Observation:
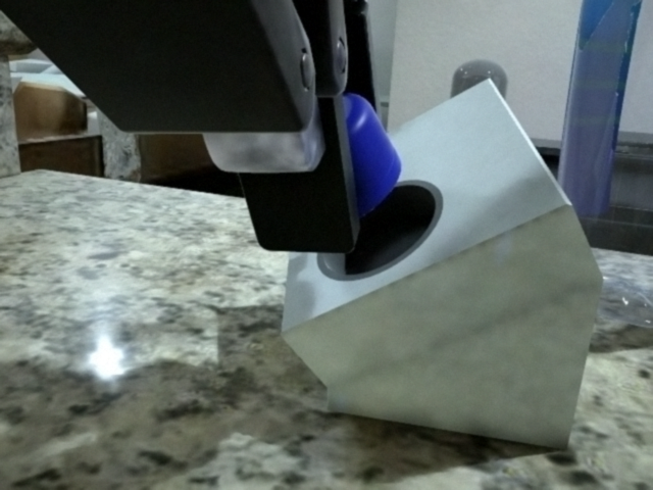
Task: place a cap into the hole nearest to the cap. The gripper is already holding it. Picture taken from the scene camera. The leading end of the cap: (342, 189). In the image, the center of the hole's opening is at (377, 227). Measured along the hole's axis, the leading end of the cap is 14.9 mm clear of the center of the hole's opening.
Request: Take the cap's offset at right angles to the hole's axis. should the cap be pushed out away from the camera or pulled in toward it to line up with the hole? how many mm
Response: pushed out away from the camera, 1 mm
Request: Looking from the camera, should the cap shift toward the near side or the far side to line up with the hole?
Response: Far side
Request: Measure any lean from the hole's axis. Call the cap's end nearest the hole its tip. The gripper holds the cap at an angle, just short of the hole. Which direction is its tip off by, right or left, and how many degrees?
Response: Left, 3 degrees
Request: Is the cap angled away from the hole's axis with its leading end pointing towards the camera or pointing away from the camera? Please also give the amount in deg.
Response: away, 3 degrees
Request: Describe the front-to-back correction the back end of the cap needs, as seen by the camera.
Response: Leaning away from the camera
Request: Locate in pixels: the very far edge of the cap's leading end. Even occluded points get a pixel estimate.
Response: (326, 164)
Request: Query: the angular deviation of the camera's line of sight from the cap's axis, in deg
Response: 61 degrees
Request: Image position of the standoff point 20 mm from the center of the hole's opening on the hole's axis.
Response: (336, 167)
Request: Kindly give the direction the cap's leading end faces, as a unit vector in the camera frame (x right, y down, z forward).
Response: [0.46, 0.70, 0.55]
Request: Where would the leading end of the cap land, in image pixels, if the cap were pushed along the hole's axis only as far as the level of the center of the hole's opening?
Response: (372, 233)
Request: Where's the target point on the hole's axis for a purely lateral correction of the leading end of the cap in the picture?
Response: (347, 183)
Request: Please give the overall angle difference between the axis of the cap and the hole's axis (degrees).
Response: 5 degrees
